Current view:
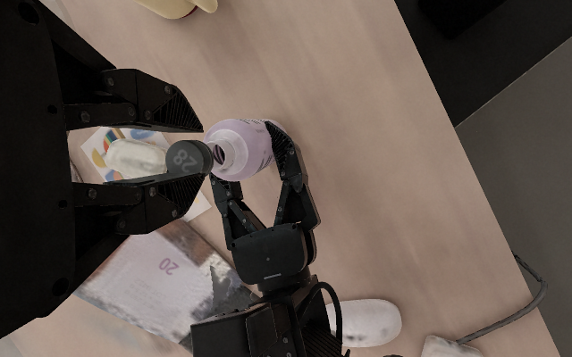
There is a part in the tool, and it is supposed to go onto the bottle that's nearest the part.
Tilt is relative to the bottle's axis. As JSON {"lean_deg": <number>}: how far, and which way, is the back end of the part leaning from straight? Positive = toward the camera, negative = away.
{"lean_deg": 7}
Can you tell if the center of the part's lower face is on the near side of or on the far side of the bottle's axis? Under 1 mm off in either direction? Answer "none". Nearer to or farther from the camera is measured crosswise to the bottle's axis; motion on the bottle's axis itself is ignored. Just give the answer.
far side
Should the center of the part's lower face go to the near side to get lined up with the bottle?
yes
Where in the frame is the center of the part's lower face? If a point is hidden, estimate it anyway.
[195, 159]
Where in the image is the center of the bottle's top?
[213, 156]
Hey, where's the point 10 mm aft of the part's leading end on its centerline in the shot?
[188, 160]
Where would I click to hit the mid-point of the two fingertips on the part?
[189, 160]
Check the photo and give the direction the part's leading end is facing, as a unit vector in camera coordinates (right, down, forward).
[0.12, -0.12, 0.99]
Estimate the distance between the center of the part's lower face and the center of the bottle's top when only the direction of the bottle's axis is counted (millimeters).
20.5 mm
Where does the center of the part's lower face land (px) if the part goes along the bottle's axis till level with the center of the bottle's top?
[208, 156]
